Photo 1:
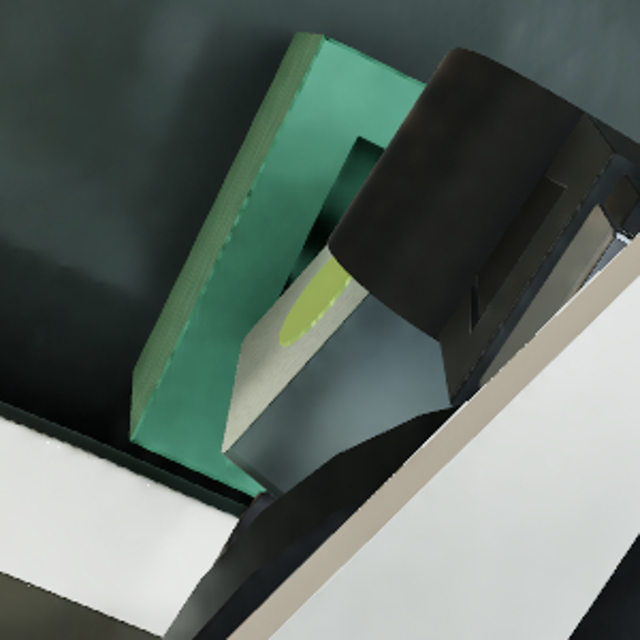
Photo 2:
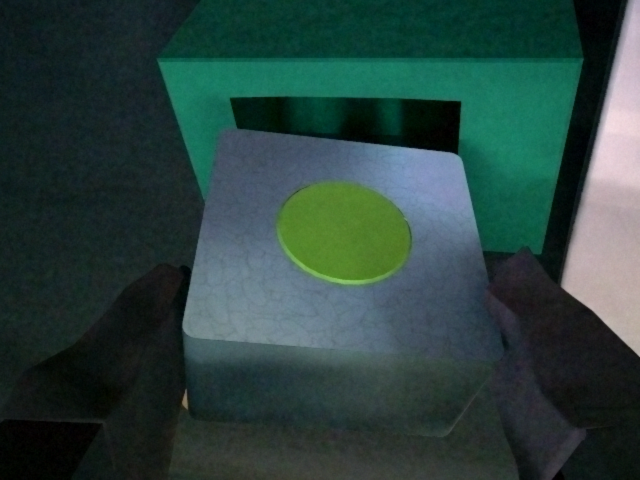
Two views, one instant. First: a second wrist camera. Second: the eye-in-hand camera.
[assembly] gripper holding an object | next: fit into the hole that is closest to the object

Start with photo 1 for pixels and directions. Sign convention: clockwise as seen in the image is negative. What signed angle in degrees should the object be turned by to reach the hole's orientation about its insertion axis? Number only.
14
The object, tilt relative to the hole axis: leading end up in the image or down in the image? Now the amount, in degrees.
up, 8°
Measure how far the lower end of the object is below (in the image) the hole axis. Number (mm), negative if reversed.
-0.5
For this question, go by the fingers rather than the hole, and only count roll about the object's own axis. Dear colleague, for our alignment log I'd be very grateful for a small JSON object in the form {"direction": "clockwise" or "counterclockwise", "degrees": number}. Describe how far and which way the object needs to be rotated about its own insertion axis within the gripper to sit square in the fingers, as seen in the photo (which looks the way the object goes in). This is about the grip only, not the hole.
{"direction": "counterclockwise", "degrees": 10}
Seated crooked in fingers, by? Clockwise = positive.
+10°
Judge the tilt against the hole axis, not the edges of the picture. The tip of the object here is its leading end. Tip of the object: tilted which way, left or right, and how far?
8° to the right
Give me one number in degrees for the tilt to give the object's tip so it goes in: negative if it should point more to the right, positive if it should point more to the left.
+8°
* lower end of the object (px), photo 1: (381, 292)
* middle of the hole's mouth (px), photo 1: (369, 282)
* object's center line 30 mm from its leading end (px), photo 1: (389, 376)
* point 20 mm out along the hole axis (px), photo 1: (392, 311)
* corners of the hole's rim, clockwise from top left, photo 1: (356, 134), (490, 199), (382, 431), (245, 368)
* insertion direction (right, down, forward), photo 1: [-0.13, 0.04, 0.99]
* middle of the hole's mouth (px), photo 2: (345, 154)
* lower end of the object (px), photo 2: (332, 189)
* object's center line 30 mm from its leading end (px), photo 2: (333, 344)
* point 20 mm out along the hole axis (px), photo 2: (323, 233)
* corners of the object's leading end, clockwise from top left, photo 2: (220, 126), (460, 153), (424, 241), (219, 221)
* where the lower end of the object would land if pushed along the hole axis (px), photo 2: (342, 154)
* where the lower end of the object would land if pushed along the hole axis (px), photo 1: (371, 279)
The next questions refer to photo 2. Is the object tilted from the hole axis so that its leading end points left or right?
left
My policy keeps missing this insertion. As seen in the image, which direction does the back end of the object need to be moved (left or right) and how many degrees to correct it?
Left, 11 degrees
